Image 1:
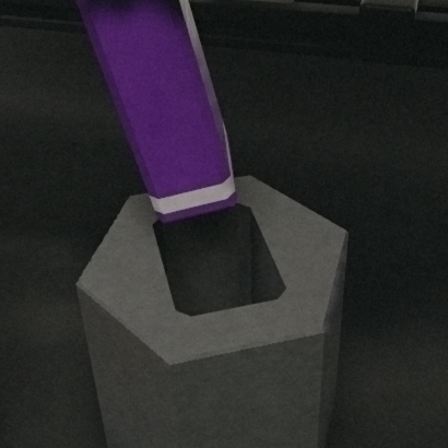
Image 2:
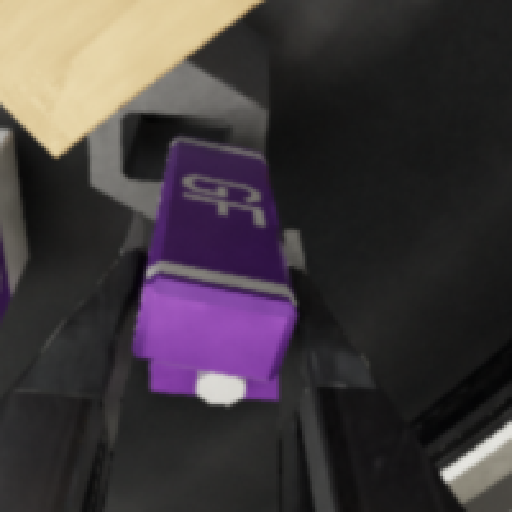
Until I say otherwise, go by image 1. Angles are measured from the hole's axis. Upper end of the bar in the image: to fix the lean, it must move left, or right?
right
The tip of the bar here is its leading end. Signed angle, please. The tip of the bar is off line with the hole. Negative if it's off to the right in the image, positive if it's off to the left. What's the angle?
-12°
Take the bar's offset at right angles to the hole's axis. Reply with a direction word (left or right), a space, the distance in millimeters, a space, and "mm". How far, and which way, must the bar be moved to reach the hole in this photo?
right 2.4 mm
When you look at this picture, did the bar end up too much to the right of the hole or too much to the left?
left
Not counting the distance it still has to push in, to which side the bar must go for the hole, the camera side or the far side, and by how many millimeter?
To the camera side, 8.8 mm.
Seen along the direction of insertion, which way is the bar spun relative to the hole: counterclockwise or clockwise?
It's spun clockwise.
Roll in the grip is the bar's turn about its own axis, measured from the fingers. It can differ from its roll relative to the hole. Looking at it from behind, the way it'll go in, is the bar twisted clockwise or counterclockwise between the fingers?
clockwise
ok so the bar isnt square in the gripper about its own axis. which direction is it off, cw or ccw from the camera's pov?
cw
